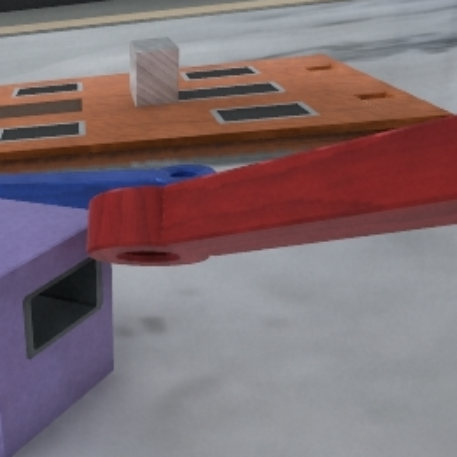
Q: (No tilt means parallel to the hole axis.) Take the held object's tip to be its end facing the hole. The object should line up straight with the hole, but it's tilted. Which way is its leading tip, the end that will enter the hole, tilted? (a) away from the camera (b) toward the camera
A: a

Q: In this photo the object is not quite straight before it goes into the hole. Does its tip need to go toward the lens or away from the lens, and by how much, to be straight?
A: Toward the lens, 19.1°

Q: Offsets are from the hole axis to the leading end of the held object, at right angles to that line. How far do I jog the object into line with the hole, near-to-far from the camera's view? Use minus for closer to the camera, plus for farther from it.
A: -3 mm

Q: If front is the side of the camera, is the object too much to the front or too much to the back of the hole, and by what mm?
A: Too much to the back, 3 mm.

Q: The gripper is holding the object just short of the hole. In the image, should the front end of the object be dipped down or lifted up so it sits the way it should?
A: up

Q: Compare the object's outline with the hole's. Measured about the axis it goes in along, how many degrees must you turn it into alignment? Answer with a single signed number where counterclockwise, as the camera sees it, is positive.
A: +26.8 degrees

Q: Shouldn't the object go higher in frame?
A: No

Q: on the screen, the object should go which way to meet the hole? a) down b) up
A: a

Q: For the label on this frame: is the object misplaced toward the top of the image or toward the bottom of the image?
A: Top
